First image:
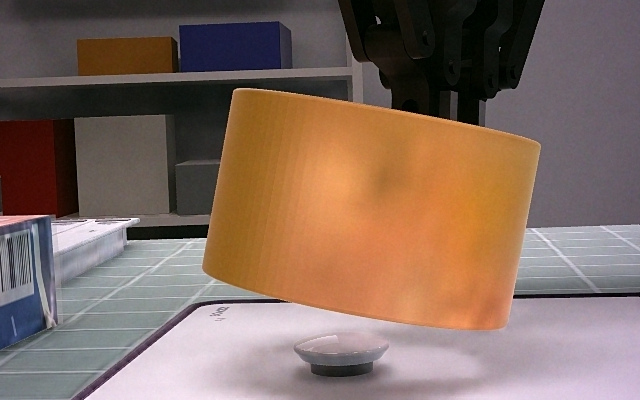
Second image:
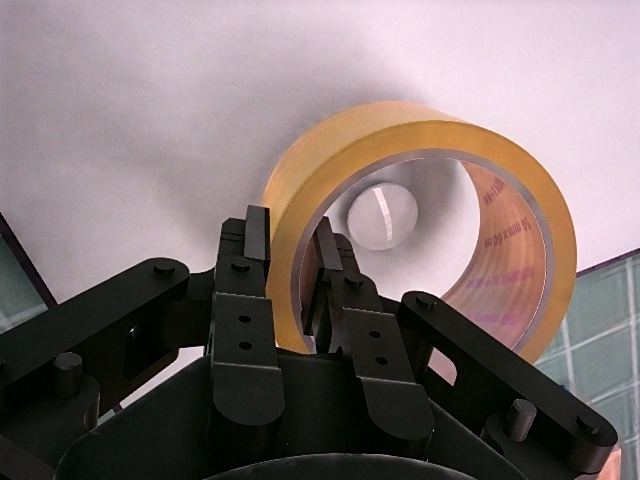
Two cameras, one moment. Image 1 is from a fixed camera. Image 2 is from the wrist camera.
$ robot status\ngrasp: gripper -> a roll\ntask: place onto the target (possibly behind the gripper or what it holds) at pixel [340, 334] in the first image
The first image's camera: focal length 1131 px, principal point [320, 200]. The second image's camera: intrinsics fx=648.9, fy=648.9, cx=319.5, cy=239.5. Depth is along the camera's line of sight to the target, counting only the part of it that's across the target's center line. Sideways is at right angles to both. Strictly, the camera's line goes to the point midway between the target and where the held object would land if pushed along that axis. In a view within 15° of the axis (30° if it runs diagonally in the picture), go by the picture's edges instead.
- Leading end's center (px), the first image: [353, 296]
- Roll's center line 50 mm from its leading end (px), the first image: [382, 136]
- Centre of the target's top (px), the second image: [385, 221]
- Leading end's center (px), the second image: [384, 228]
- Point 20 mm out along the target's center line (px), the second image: [403, 244]
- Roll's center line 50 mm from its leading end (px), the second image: [419, 275]
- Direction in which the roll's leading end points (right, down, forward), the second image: [-0.12, -0.30, 0.95]
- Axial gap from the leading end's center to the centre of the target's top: 0.0113 m
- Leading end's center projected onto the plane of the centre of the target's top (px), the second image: [374, 215]
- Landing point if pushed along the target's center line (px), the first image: [354, 332]
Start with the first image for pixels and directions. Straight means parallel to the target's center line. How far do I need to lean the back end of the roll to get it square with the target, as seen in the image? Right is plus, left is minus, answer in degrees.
-12°
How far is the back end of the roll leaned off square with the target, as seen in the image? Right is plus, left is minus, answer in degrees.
12°
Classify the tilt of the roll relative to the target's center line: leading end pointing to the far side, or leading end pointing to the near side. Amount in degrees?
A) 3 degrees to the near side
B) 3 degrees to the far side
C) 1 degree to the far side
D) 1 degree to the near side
A
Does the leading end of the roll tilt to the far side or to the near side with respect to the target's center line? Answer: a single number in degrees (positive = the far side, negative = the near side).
-3
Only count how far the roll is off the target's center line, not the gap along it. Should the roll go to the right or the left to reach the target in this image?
The left
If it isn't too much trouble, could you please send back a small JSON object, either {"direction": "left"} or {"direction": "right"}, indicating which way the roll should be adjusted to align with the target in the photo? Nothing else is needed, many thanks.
{"direction": "left"}
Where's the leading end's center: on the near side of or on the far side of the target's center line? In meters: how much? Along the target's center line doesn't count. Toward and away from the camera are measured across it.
Far side, 0.0034 m
